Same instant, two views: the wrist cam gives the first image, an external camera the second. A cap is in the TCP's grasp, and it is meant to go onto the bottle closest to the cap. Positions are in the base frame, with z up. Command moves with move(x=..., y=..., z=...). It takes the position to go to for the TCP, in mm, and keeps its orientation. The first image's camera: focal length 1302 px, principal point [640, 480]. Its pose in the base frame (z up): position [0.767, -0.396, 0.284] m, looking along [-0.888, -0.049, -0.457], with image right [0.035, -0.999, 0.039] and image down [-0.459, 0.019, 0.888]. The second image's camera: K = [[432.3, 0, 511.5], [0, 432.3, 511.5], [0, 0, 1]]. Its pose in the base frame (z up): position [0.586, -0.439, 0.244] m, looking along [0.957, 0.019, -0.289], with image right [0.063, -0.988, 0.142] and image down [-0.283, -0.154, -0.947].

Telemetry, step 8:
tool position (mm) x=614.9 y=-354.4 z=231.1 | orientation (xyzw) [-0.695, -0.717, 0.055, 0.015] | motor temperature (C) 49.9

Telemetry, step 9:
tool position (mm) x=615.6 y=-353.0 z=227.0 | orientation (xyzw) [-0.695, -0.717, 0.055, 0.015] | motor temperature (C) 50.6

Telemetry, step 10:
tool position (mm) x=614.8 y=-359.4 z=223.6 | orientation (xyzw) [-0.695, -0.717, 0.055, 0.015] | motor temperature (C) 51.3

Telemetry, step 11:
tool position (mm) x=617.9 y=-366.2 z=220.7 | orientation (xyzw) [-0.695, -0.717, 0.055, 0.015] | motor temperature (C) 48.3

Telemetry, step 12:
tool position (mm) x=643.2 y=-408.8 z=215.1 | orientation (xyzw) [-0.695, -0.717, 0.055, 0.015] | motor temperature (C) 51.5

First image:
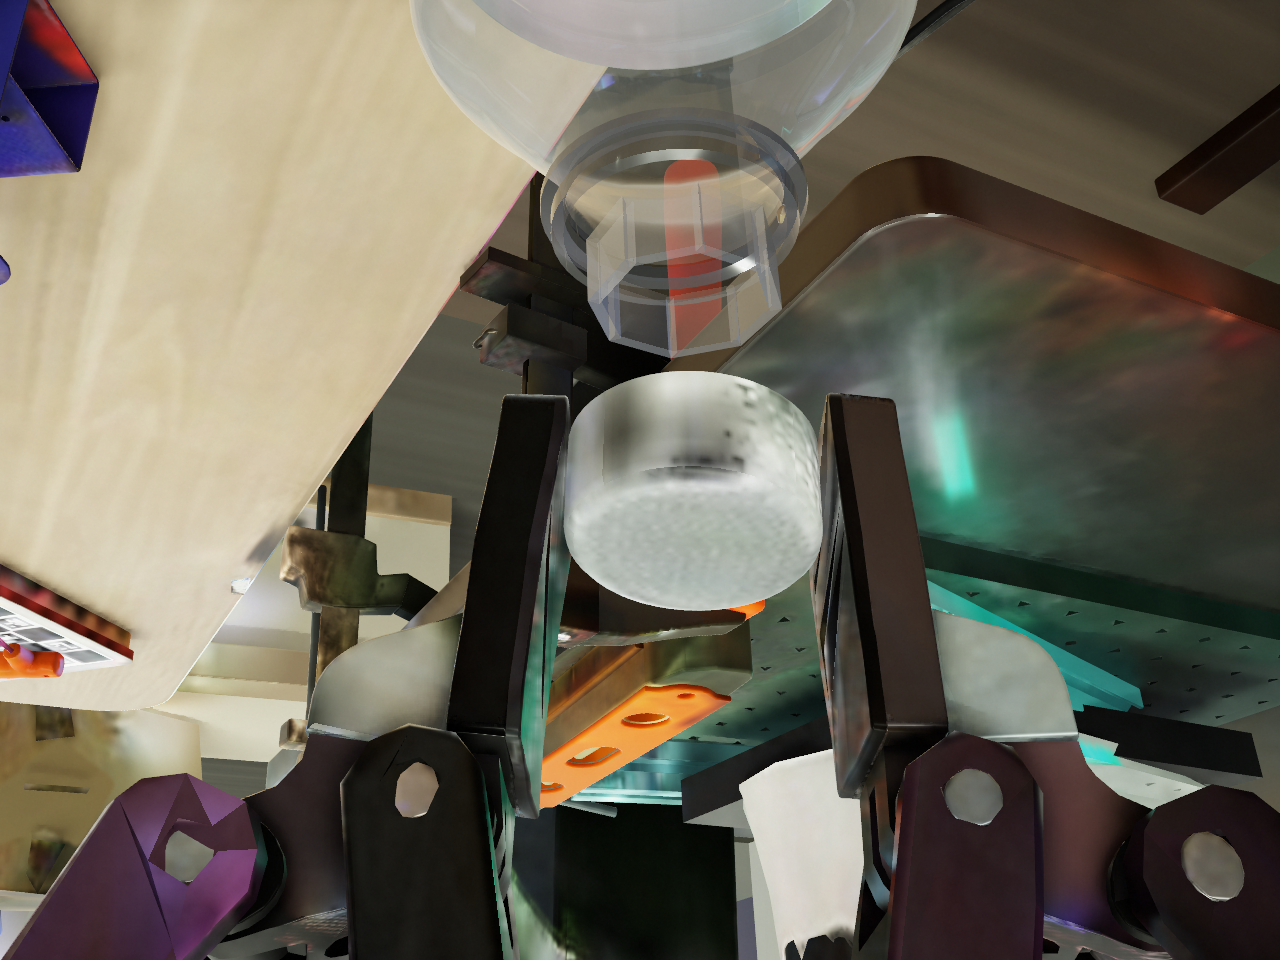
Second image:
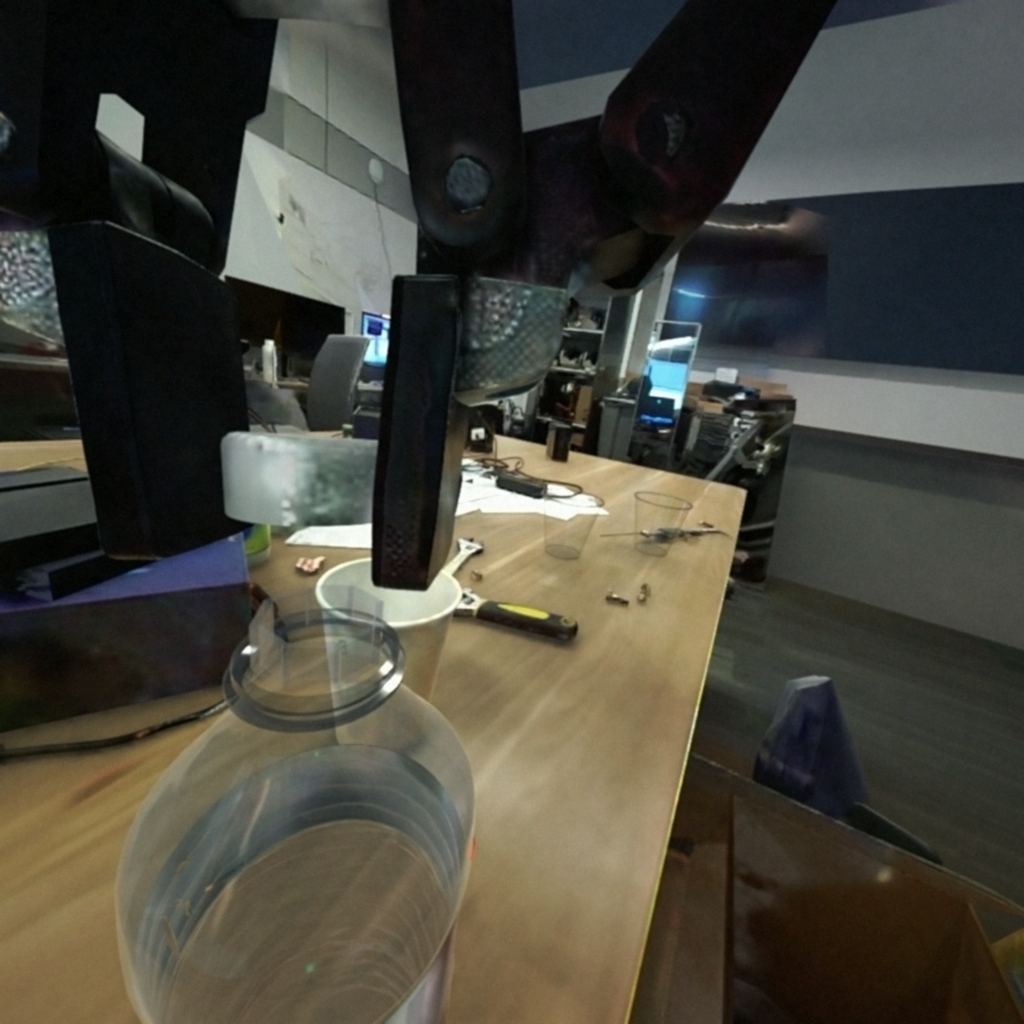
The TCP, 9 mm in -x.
move(x=634.2, y=-408.8, z=215.1)
